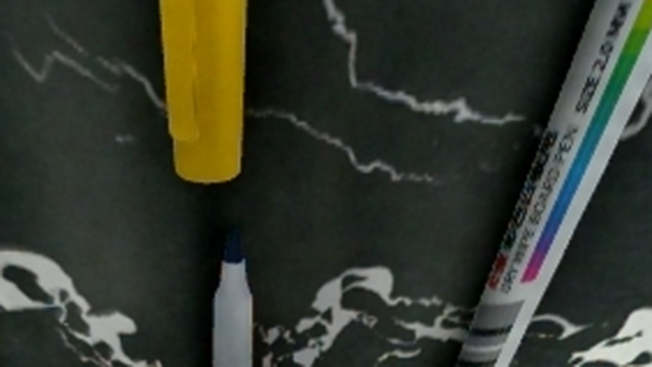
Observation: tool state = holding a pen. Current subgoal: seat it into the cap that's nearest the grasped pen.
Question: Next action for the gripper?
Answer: Swing the pen's back end 3 degrees away from the camera, pivoting on its leading end. Move the pen 4.6 mm left and 4.2 mm toward the camera. Then slide it straight in.
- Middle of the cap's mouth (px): x=208, y=169
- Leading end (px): x=234, y=224
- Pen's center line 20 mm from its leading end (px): x=233, y=312
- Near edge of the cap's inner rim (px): x=207, y=181
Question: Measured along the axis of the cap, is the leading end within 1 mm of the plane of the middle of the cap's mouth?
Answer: No
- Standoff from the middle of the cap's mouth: 12.3 mm
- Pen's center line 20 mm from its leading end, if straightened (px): x=233, y=309
